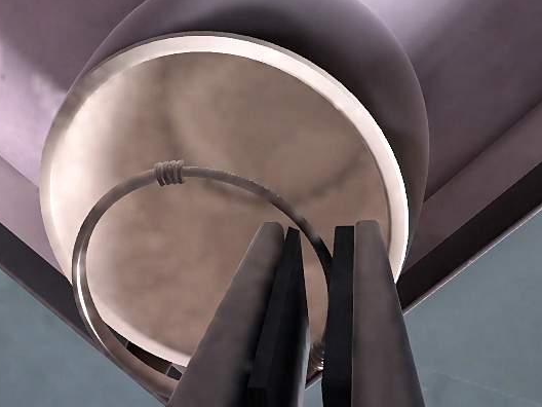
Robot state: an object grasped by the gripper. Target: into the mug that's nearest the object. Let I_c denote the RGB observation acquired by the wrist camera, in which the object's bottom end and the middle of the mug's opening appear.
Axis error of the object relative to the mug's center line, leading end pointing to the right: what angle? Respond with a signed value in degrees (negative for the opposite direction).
-1.1

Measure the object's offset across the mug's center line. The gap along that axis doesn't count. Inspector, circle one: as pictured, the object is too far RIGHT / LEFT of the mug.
Right

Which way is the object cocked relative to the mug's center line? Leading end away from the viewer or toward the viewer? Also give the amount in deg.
1.0° toward

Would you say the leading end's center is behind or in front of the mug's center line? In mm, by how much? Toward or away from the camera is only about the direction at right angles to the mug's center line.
5.7 mm behind

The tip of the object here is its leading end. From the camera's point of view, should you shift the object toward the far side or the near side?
The near side

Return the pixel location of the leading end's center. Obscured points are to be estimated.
(205, 282)

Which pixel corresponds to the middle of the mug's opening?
(208, 219)

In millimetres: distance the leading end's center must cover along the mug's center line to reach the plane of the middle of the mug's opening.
10.8 mm

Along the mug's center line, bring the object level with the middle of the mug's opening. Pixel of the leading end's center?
(218, 252)
